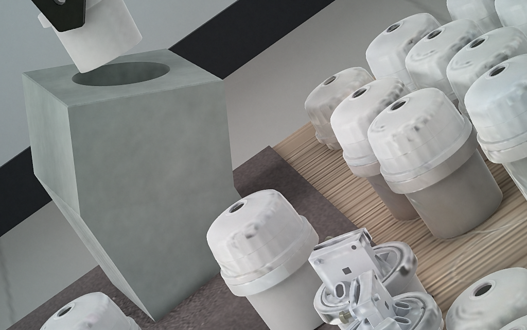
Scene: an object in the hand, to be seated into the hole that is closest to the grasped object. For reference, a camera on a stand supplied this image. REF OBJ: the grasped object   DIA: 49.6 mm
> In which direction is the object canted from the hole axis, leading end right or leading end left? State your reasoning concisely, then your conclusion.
Leading end at (111, 55)
20 mm back along its center line: (93, 23)
If it were straight, that would be at (107, 19)
The difference has a component of 14.3 px left
At about 1.83 px/mm, that's 14.3 / 1.83 = 7.8 mm
Its back end leans asin(7.8 / 20) = 23° that way, so its leading end points right
Final answer: right
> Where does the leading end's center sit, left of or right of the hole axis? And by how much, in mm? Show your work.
Leading end at (111, 55), hole at (121, 73)
Gap along the axis ≈ 10.9 mm
Pushed straight in, it lands at (113, 74)
Its miss has a component of 7.4 px left
Scale that way ≈ 1.81 px/mm
Offset = 7.4 / 1.81 = 4.1 mm
Final answer: 4.1 mm left
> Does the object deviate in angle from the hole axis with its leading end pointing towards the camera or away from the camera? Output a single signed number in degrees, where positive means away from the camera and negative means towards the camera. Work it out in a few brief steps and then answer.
If it were straight, the object would be seen about 78° from end-on
It's seen about 82° from end-on
Its back end leans 82 - 78 = 4° away from the camera, so its leading end points towards the camera
Final answer: -4
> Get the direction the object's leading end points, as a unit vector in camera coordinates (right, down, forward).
[0.48, 0.85, 0.22]
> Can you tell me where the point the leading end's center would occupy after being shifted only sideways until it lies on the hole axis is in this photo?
(118, 54)
